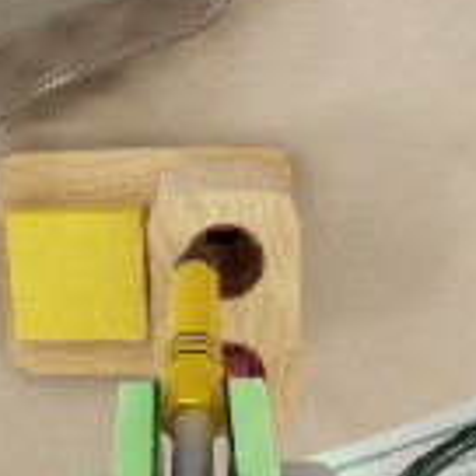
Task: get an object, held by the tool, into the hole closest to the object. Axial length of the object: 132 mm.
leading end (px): (194, 269)
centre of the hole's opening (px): (225, 262)
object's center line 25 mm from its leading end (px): (194, 310)
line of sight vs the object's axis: 25°
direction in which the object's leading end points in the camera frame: [-0.01, -0.27, 0.96]
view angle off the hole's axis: 16°
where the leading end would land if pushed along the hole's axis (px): (195, 262)
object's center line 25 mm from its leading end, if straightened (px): (193, 296)
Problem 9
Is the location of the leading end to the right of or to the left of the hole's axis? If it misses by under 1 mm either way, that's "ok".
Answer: left
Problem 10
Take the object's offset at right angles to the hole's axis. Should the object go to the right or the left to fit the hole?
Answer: It should go to the right.
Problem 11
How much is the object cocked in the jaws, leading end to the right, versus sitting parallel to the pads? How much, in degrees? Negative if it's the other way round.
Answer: +1
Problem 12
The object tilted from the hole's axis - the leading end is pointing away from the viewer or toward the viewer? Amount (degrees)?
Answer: 9° toward
